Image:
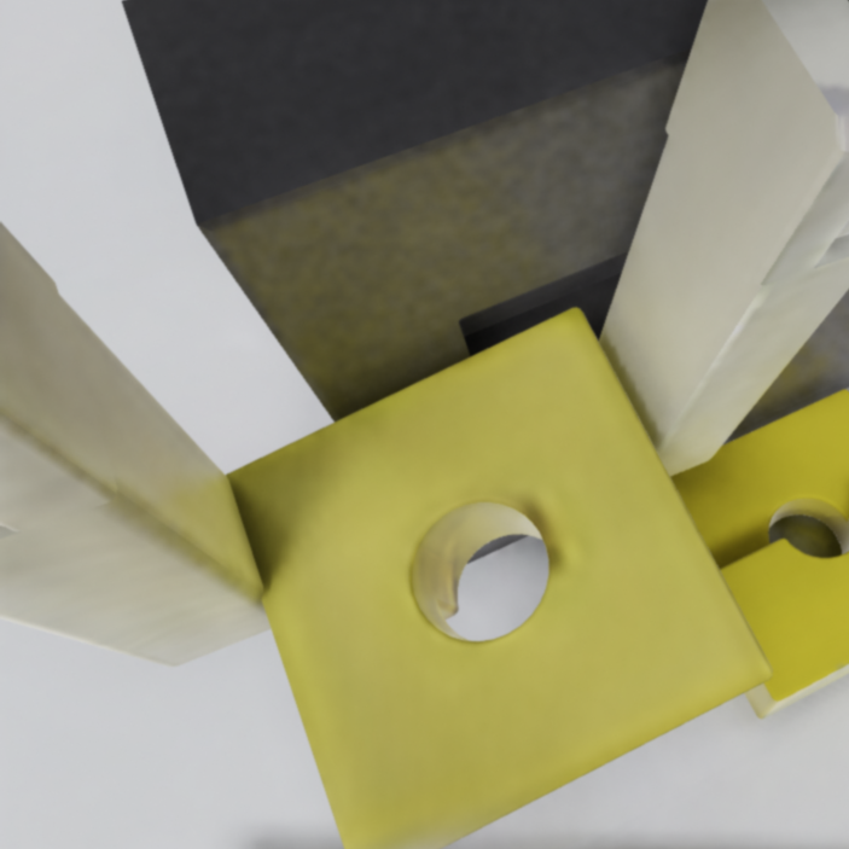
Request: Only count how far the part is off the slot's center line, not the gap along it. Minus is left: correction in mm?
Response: 34 mm

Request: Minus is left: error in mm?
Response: -34 mm

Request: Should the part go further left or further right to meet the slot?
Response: right

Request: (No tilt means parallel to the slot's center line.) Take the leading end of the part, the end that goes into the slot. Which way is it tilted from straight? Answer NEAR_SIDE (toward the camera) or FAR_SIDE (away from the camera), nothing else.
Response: NEAR_SIDE

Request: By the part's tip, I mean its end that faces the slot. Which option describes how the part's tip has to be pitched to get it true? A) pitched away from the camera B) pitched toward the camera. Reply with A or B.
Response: A

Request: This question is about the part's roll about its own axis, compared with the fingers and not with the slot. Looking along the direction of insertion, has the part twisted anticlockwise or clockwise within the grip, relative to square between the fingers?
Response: anticlockwise

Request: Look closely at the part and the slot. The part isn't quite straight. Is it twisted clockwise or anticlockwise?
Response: anticlockwise

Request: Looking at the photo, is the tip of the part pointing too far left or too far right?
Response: It's pointing too far right.

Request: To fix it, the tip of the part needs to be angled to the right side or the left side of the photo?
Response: It needs to be angled to the left side.
